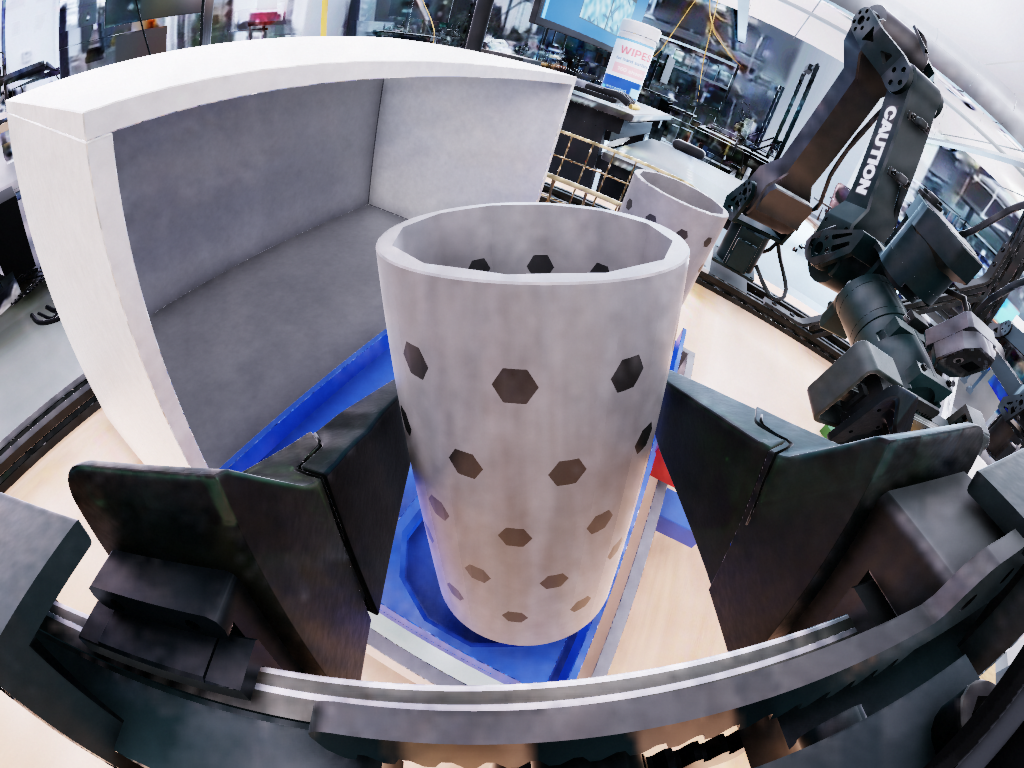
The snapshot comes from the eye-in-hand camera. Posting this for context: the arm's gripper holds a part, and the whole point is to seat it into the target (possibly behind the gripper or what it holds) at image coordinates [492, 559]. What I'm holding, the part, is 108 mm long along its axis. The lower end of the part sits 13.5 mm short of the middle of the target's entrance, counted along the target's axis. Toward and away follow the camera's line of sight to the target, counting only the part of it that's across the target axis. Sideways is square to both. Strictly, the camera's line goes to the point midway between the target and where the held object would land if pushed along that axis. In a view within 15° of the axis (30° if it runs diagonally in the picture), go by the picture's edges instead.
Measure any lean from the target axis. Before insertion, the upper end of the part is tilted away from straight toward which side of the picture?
Left
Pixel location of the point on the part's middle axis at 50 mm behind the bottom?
(528, 460)
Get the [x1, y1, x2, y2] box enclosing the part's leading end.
[438, 503, 611, 646]
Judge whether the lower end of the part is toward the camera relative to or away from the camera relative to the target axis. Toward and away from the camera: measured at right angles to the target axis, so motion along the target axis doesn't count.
Toward
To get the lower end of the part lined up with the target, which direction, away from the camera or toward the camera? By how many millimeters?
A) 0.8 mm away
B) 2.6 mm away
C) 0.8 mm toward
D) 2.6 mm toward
B
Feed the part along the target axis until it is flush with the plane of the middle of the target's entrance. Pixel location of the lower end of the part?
(515, 581)
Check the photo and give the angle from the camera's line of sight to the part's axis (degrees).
33°
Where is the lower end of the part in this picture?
(525, 567)
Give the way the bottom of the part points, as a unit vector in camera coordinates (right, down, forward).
[0.00, 0.83, 0.55]
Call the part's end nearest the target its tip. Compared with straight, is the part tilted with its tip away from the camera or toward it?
It's tilted with its tip toward the camera.
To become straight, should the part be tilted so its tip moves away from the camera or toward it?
It should be tilted so its tip moves away from the camera.
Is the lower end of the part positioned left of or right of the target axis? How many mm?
Right, 11.2 mm
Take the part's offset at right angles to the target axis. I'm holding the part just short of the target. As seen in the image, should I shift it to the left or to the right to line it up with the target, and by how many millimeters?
To the left, 11.2 mm
